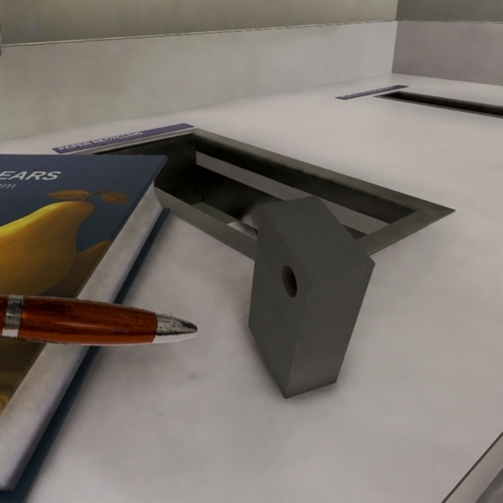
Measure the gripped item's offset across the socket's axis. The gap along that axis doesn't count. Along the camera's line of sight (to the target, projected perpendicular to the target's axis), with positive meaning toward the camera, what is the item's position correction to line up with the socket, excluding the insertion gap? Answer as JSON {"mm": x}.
{"mm": 5}
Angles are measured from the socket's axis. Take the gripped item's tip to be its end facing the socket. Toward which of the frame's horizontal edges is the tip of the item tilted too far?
Toward the bottom edge
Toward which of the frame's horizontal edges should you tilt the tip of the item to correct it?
Toward the top edge
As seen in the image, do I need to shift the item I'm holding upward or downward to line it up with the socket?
upward
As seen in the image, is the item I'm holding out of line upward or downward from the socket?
downward
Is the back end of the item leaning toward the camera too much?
Yes
